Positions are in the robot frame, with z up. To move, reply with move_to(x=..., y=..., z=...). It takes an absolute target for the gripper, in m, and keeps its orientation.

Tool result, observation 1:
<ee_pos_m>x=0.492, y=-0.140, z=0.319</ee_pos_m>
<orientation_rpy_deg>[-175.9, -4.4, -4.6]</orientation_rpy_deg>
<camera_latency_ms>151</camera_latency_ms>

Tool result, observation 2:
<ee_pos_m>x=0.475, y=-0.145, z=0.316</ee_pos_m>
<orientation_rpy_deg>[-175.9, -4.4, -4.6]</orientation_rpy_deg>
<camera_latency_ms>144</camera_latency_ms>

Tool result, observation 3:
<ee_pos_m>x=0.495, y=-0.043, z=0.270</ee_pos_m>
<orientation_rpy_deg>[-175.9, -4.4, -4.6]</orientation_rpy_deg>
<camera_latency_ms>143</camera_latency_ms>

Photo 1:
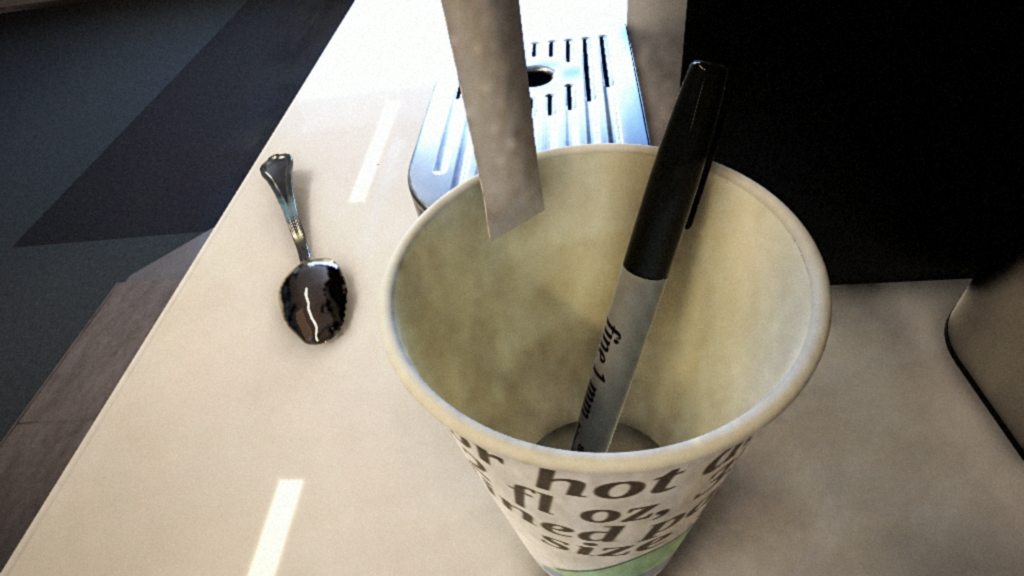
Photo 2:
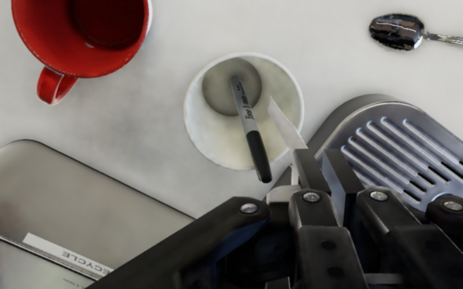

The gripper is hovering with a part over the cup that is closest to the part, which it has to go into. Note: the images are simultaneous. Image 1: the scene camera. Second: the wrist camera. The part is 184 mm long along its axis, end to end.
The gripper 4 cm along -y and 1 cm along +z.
move_to(x=0.495, y=-0.083, z=0.280)
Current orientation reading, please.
[-175.9, -4.4, -4.6]
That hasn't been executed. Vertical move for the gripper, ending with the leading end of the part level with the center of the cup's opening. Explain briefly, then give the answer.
Now at x=0.495, y=-0.043, z=0.270
Move by x=0.000, y=0.000, z=-0.001
x: 0.495 + 0.000 = 0.495
y: -0.043 + 0.000 = -0.043
z: 0.270 - 0.001 = 0.269
=> move_to(x=0.495, y=-0.043, z=0.269)
